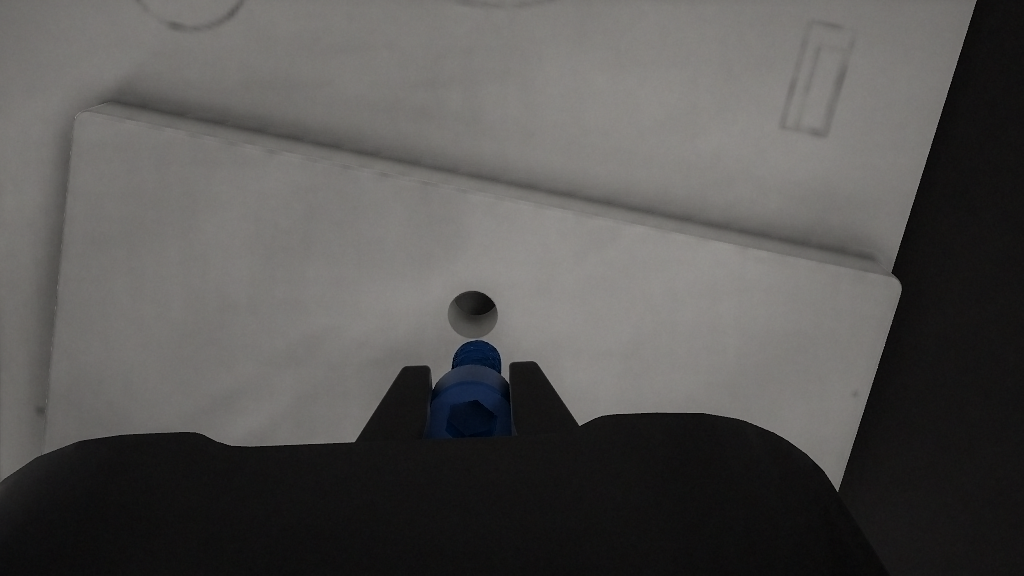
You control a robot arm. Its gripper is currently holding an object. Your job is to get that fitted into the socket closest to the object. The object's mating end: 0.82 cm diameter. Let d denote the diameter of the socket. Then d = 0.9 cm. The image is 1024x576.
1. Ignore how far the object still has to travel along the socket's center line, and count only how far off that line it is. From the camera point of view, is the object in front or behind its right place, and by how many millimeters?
Behind, 2.3 mm
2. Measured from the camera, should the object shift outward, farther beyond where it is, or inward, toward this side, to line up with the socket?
Inward
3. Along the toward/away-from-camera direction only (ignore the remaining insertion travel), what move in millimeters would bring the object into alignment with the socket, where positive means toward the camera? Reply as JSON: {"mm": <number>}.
{"mm": 2.3}
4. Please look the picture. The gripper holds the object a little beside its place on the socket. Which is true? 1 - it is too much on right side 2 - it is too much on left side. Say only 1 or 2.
1
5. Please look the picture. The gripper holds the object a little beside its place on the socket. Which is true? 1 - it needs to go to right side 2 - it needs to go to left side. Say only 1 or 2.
2
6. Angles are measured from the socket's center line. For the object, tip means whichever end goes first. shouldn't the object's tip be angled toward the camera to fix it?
yes
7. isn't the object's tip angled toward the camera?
no
